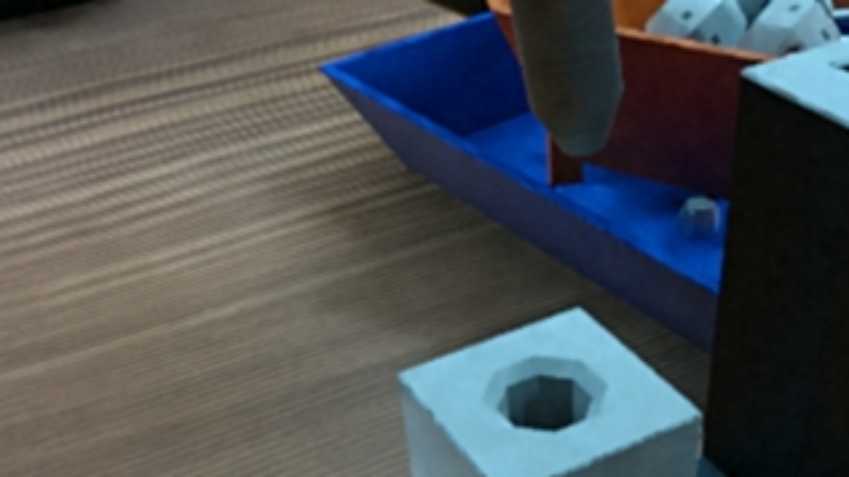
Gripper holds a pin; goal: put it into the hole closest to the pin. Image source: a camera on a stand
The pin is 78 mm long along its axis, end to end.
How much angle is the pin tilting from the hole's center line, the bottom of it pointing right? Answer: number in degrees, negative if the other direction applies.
8
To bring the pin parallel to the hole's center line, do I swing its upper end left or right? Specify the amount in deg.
Right, 8 deg
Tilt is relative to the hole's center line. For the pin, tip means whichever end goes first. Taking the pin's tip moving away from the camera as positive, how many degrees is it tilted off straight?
12°
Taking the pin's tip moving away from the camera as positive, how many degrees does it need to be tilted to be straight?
-12°
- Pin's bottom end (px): (583, 143)
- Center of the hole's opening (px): (544, 392)
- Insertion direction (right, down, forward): [0.06, 0.74, 0.67]
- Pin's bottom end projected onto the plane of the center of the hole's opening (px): (582, 395)
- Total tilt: 14 deg
